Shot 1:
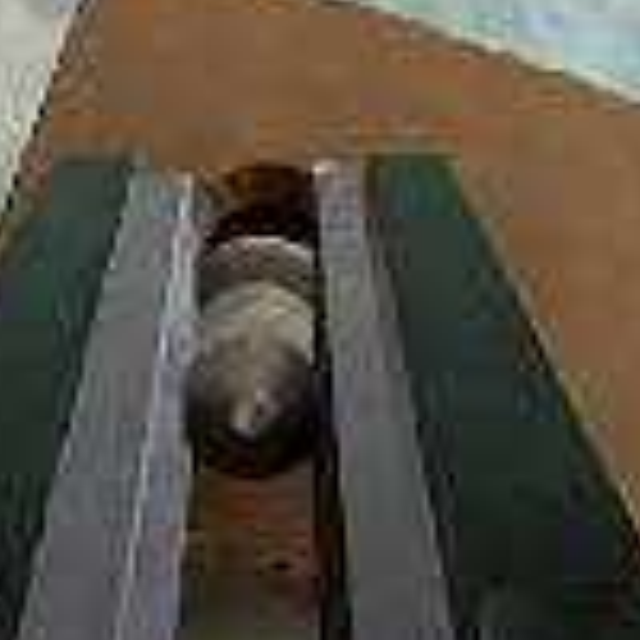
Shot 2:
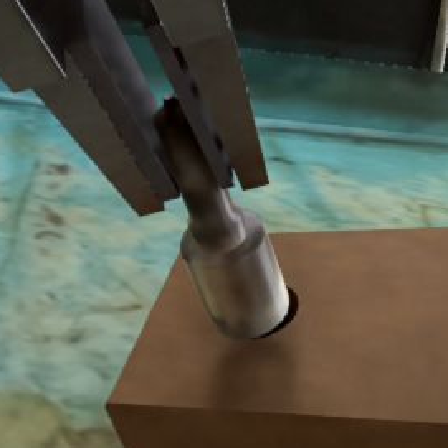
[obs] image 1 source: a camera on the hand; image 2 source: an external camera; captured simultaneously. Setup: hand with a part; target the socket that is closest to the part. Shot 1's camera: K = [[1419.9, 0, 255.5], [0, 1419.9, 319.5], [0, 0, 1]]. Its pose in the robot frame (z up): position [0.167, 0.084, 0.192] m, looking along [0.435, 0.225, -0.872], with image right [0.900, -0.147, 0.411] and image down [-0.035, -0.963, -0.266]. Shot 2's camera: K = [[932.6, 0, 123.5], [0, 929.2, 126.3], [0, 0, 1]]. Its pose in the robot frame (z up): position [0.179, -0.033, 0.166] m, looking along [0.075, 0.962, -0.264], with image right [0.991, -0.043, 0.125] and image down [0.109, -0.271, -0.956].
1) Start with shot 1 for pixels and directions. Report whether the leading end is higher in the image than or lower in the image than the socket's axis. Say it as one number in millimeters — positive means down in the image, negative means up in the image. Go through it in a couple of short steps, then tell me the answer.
Leading end at (260, 328), socket at (266, 254)
Gap along the axis ≈ 5.8 mm
Pushed straight in, it lands at (261, 330)
Its miss has a component of 75.9 px down in the image
Scale that way ≈ 12.51 px/mm
Offset = 75.9 / 12.51 = 6.1 mm
Final answer: 6.1
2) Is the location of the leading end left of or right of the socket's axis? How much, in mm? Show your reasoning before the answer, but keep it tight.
Leading end at (260, 328), socket at (266, 254)
Gap along the axis ≈ 5.8 mm
Pushed straight in, it lands at (261, 330)
Its miss has a component of 5.7 px left
Scale that way ≈ 12.53 px/mm
Offset = 5.7 / 12.53 = 0.5 mm
Final answer: 0.5 mm left
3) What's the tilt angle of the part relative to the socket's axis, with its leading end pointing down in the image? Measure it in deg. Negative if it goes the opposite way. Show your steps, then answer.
Leading end at (260, 328)
30 mm back along its center line: (255, 376)
If it were straight, that would be at (254, 312)
The difference has a component of 64.0 px down in the image
At about 18.32 px/mm, that's 64.0 / 18.32 = 3.5 mm
Its back end leans asin(3.5 / 30) = 7° that way, so its leading end points up in the image
Final answer: -7
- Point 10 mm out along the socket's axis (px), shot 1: (266, 243)
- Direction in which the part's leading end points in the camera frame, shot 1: [0.01, -0.08, 1.00]
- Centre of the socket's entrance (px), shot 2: (257, 309)
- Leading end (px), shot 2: (248, 308)
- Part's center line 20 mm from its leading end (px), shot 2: (216, 222)
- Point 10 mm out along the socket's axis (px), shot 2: (242, 266)
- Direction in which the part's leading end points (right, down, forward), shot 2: [0.33, 0.77, 0.55]
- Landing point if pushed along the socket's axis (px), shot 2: (258, 333)
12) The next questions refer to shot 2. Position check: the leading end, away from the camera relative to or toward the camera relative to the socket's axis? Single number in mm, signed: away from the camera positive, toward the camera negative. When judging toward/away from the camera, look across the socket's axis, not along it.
-5.9
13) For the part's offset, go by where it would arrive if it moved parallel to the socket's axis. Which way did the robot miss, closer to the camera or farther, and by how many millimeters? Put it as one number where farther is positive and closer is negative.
-5.9 mm
